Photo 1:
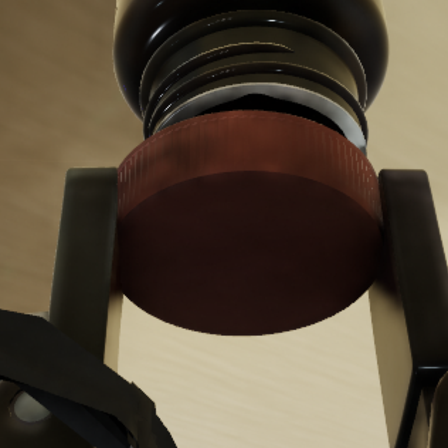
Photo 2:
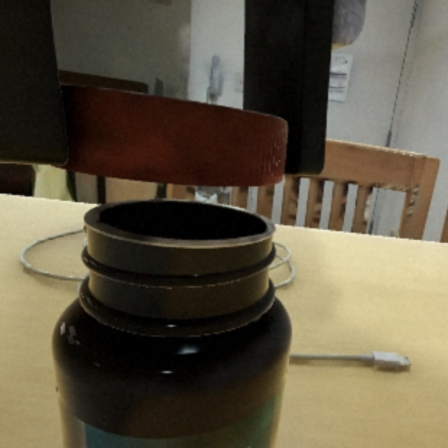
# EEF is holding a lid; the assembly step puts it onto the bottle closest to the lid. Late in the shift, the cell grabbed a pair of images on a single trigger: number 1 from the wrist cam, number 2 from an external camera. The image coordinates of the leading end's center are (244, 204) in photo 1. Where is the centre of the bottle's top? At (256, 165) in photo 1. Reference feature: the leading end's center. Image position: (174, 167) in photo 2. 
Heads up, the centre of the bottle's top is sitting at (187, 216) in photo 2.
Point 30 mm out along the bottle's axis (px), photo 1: (264, 326)
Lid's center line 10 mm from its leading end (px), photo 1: (246, 257)
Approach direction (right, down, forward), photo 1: [-0.04, -0.77, 0.64]
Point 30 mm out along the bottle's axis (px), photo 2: (192, 43)
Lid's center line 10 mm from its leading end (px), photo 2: (174, 109)
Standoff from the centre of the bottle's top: 9.2 mm
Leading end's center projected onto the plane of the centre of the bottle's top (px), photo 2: (173, 215)
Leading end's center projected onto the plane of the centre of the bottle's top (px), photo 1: (243, 159)
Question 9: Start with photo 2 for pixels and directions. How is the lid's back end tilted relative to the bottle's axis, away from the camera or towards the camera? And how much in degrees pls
0 degrees
